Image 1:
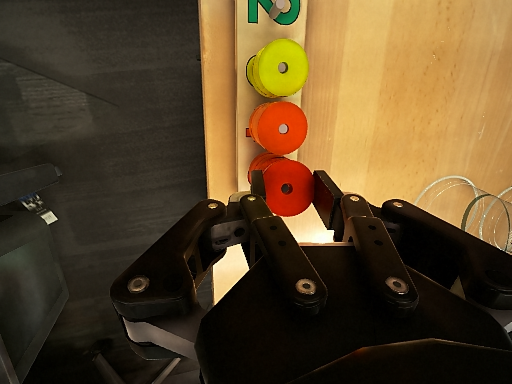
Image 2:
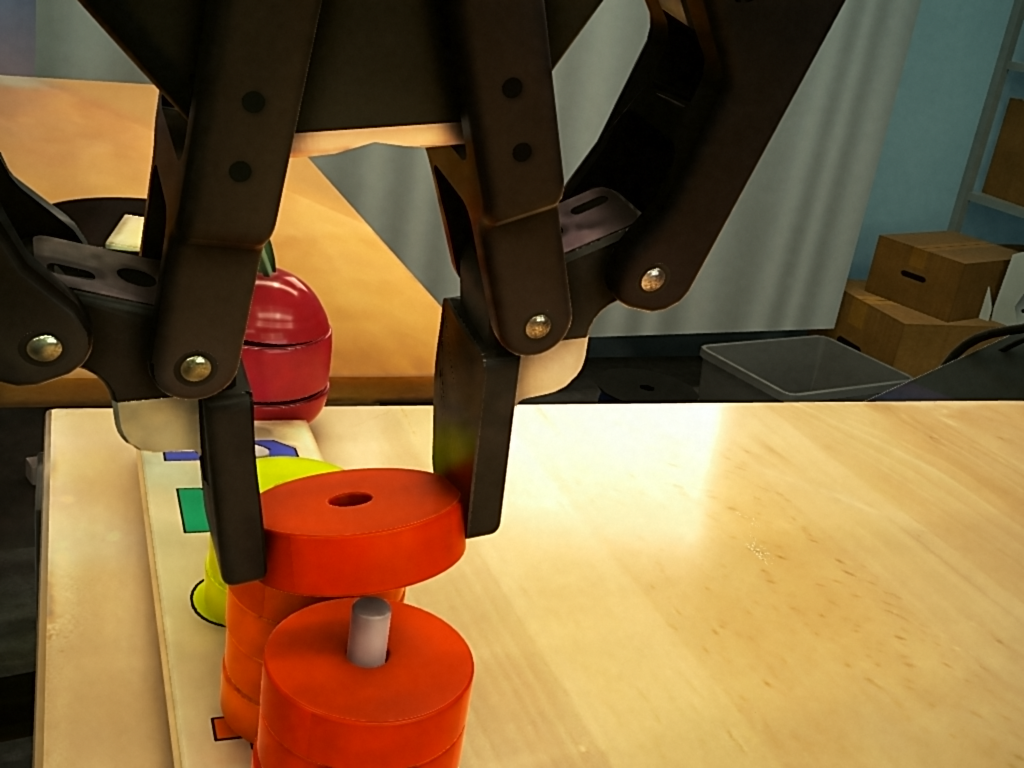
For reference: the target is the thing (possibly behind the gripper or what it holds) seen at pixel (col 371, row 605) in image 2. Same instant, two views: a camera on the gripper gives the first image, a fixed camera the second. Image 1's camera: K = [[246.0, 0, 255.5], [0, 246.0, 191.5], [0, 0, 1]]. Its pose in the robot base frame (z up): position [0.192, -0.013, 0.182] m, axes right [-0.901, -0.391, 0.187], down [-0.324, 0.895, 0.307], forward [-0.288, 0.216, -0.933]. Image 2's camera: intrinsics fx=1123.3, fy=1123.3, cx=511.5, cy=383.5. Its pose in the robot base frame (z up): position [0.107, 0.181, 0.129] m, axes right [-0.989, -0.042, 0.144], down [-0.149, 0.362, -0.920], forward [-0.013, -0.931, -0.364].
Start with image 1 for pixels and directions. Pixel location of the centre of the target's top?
x=284, y=188

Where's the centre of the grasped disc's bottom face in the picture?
x=285, y=187

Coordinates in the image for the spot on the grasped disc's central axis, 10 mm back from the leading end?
x=287, y=188

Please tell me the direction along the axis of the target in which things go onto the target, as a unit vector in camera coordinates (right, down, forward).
[-0.19, -0.31, 0.93]

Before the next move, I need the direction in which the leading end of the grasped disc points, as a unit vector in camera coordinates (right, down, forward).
[-0.06, -0.10, 0.99]

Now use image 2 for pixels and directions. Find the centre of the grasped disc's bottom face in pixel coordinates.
x=358, y=555

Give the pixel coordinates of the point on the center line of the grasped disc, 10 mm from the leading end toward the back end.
x=354, y=499

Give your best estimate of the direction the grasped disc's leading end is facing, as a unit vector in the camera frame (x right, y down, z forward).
[0.05, 0.98, 0.21]

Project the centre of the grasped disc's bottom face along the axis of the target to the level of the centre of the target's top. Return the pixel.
x=354, y=596

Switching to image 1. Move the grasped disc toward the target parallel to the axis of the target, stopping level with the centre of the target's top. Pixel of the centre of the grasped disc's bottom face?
x=281, y=184

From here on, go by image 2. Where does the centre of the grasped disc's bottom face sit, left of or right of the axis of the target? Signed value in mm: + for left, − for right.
3

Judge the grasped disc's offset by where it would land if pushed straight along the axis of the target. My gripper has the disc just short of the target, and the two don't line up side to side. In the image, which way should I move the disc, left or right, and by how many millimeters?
Right, 3 mm

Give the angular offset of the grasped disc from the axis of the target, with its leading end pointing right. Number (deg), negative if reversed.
10

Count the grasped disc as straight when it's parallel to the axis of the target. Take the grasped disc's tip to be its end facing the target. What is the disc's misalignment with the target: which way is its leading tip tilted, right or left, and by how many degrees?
Right, 10 degrees

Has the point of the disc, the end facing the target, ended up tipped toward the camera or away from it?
Toward the camera

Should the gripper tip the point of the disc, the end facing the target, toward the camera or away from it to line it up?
Away from it

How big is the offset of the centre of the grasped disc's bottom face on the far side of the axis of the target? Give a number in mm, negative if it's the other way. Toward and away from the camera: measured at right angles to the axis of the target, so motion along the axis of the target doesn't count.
2

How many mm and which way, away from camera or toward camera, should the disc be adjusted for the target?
2 mm toward the camera.
